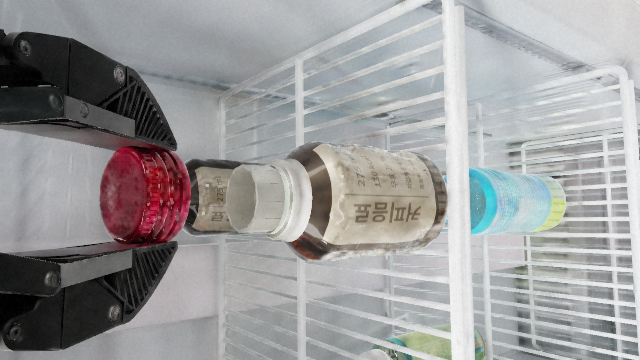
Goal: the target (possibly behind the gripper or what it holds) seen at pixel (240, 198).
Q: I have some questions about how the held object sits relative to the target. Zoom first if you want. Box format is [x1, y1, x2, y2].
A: [70, 30, 350, 310]
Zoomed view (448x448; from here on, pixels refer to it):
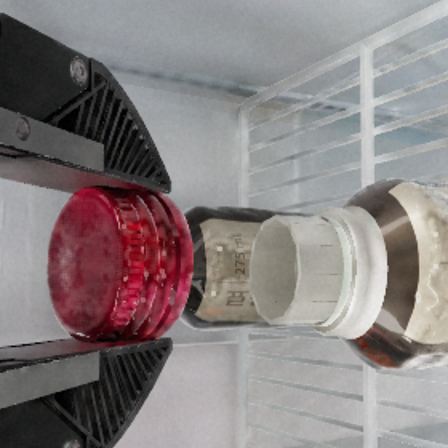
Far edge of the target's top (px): (248, 269)
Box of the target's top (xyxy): [248, 215, 300, 324]
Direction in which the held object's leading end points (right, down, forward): [0.61, 0.05, 0.79]
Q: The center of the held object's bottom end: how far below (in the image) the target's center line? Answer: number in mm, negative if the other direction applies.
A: -0.6
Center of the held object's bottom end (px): (152, 265)
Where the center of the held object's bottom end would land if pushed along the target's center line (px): (289, 268)
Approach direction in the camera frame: [0.79, 0.04, 0.62]
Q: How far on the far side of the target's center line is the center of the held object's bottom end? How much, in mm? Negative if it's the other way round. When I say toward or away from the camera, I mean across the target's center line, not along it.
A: -9.8
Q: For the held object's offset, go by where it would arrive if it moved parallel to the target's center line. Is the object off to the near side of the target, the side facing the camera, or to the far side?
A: near
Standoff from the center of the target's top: 39.8 mm
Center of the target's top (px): (273, 269)
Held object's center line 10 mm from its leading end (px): (116, 264)
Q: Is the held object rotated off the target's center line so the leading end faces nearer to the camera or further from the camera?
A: Further
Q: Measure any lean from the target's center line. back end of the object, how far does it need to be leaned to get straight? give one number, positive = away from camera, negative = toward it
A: +14°
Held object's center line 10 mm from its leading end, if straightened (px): (111, 264)
